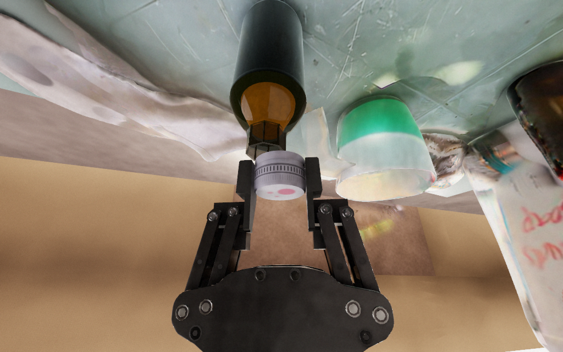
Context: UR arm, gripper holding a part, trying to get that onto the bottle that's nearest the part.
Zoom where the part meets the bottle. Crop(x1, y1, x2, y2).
crop(220, 80, 360, 220)
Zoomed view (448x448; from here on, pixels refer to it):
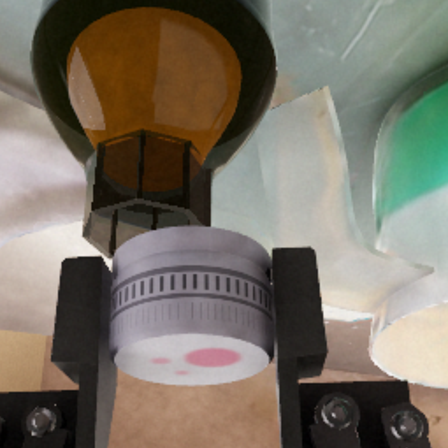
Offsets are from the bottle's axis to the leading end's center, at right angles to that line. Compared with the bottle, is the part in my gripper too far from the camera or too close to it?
It's too far from the camera.
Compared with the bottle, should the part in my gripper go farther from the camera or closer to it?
It should go closer to the camera.
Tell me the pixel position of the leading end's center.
(191, 266)
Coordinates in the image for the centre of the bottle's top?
(146, 236)
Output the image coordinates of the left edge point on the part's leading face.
(111, 264)
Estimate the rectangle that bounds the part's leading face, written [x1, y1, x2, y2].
[111, 225, 271, 299]
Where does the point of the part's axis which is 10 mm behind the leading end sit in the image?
(191, 317)
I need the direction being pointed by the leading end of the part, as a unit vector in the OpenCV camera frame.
[0.00, -0.91, 0.40]
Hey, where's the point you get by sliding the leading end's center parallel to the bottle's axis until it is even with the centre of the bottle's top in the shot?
(192, 243)
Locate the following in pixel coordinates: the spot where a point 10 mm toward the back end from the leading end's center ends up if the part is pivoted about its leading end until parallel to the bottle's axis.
(190, 316)
